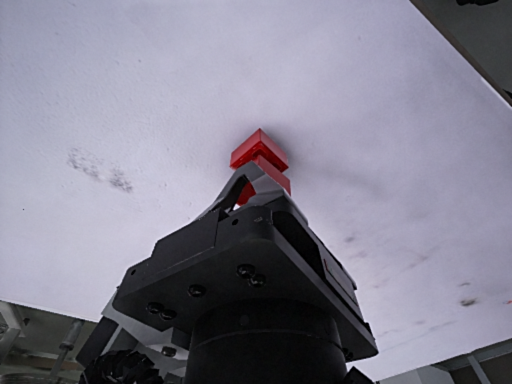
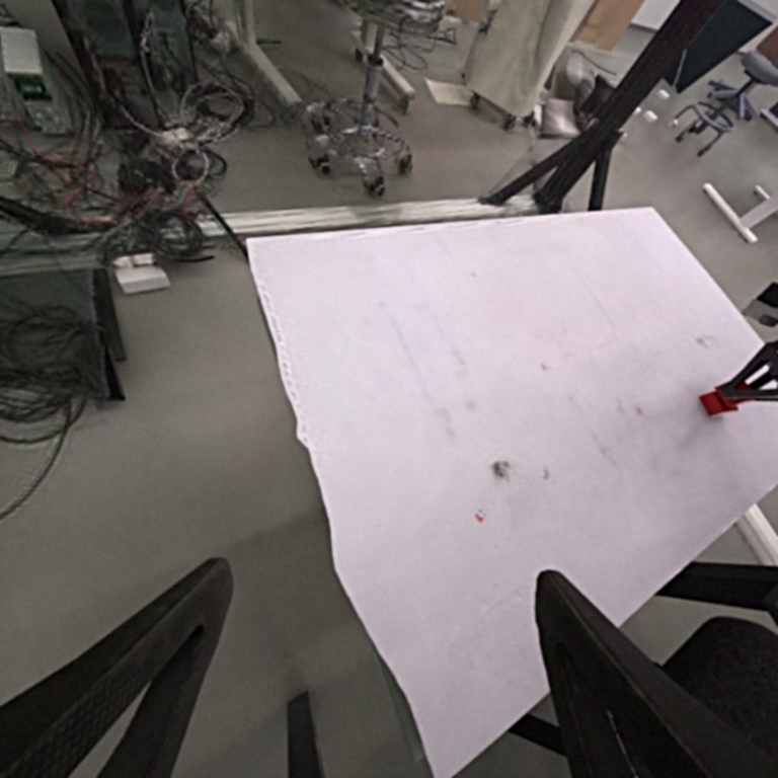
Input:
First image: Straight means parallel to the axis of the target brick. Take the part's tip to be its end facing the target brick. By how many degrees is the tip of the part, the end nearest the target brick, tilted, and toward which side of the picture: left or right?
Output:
4° to the right
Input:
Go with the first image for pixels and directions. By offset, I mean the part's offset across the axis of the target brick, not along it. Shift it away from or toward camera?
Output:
Toward
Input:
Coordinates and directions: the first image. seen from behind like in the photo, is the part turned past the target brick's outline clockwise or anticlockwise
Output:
anticlockwise
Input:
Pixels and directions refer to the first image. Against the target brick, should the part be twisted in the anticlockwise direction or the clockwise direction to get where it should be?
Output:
clockwise
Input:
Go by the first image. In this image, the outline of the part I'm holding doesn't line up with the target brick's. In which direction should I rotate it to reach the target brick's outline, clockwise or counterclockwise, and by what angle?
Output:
Clockwise, 3°.
